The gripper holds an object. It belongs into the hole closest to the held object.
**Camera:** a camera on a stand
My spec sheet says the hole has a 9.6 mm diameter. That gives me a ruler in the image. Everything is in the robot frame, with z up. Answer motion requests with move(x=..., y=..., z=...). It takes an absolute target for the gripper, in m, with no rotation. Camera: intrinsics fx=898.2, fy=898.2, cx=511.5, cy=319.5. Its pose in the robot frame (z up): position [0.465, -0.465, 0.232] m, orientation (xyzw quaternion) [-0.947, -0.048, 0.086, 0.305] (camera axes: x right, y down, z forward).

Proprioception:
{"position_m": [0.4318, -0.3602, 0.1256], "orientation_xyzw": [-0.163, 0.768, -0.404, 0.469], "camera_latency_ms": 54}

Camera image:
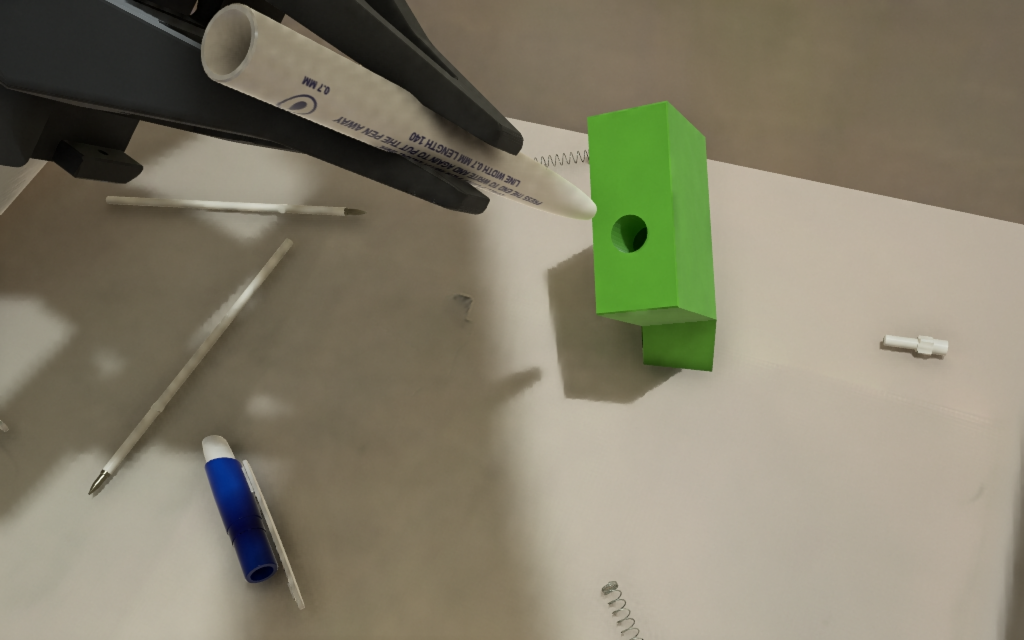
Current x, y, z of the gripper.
[0.4318, -0.3602, 0.1256]
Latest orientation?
[-0.163, 0.768, -0.404, 0.469]
